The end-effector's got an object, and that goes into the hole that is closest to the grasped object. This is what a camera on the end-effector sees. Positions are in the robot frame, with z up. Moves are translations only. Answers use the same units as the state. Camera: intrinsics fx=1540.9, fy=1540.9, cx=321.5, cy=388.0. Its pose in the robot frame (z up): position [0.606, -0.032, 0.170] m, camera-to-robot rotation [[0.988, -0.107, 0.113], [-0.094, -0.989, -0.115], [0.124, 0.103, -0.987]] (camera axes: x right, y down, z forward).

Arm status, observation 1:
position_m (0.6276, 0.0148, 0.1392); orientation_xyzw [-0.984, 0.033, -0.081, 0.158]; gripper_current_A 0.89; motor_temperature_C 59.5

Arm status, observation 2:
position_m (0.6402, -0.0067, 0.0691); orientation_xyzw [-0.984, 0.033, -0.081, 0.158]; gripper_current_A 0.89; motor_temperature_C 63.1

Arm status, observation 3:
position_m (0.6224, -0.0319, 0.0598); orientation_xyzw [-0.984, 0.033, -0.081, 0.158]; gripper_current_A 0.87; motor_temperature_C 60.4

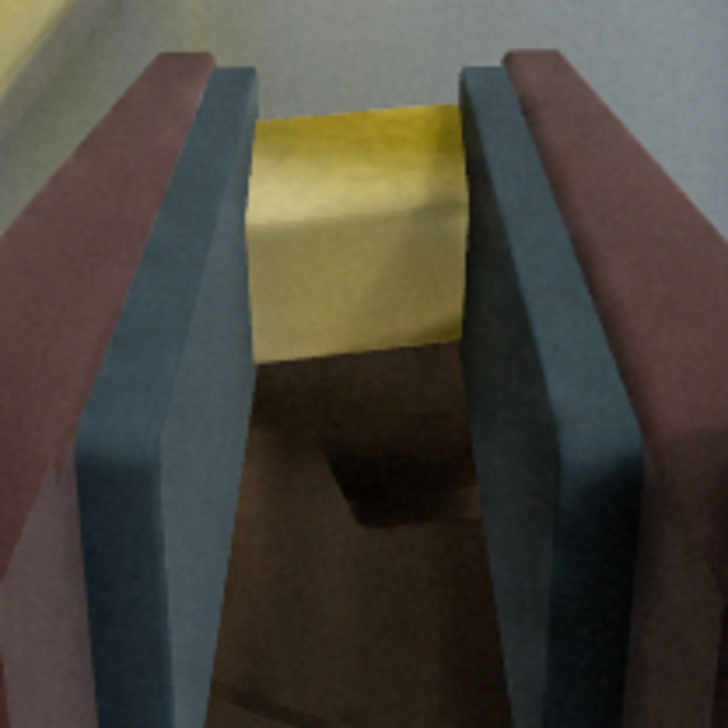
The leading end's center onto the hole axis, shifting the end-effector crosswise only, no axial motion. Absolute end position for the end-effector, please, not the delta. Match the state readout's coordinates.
(0.6311, -0.0350, 0.0659)
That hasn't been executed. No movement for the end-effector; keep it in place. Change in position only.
(0.0000, 0.0000, 0.0000)
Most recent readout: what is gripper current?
0.87 A
